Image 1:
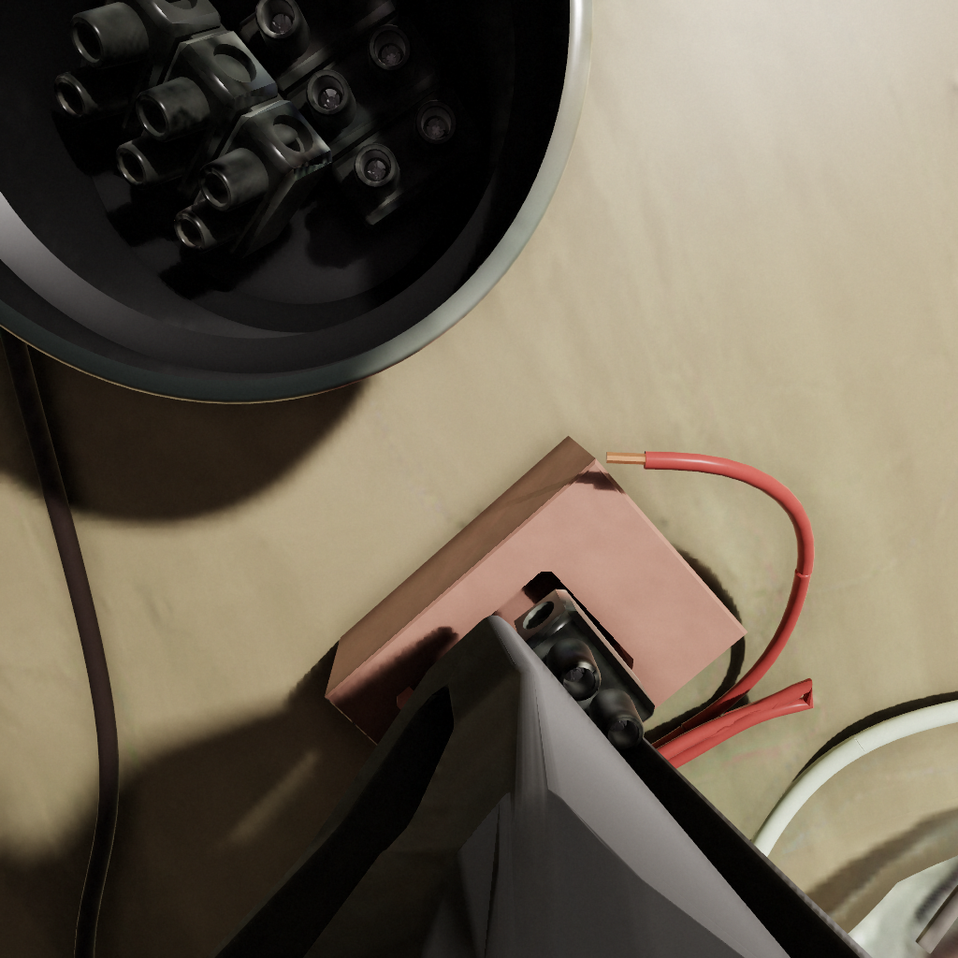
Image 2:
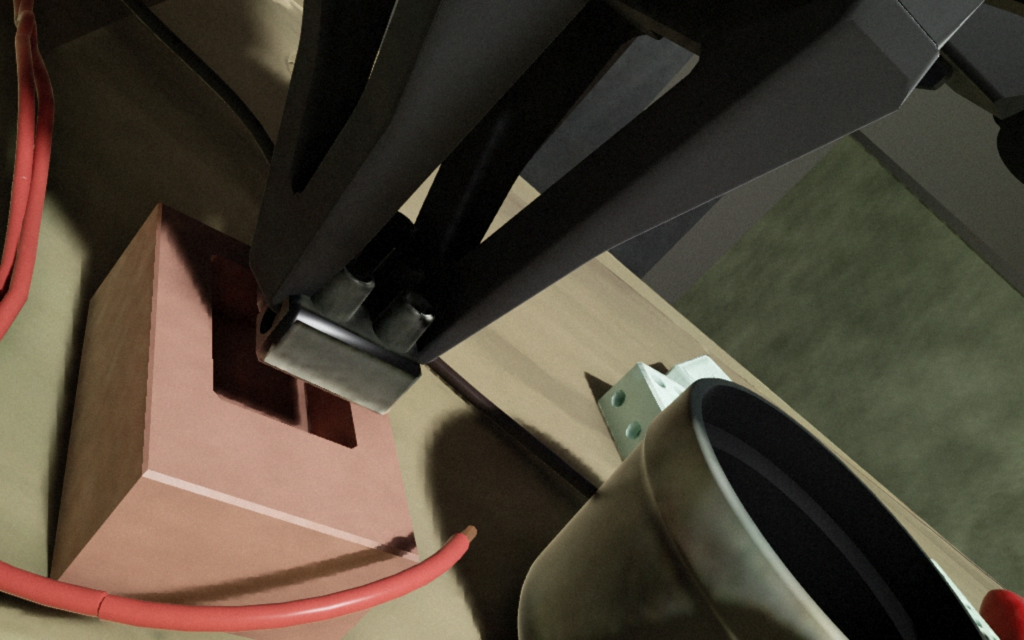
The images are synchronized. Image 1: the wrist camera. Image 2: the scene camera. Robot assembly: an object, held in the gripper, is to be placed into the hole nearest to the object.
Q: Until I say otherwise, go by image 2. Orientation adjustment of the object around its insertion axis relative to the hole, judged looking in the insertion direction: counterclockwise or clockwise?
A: counterclockwise
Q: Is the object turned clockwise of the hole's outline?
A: Yes.
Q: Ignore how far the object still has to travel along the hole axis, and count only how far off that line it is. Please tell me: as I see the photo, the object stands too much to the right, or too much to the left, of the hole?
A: Too much to the right
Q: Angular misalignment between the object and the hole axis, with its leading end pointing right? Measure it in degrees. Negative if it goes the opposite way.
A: 0
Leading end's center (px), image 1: (519, 694)
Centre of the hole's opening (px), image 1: (515, 682)
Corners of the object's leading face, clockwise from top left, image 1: (396, 708), (559, 581), (640, 680), (482, 799)
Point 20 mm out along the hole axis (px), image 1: (533, 753)
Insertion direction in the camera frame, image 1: [-0.07, -0.21, 0.97]
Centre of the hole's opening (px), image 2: (281, 347)
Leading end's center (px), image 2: (316, 323)
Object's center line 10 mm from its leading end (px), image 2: (355, 276)
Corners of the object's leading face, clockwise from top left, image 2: (254, 233), (367, 293), (384, 422), (251, 363)
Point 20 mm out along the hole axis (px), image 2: (359, 253)
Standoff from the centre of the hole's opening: 6.9 mm
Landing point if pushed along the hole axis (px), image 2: (290, 355)
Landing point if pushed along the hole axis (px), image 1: (514, 672)
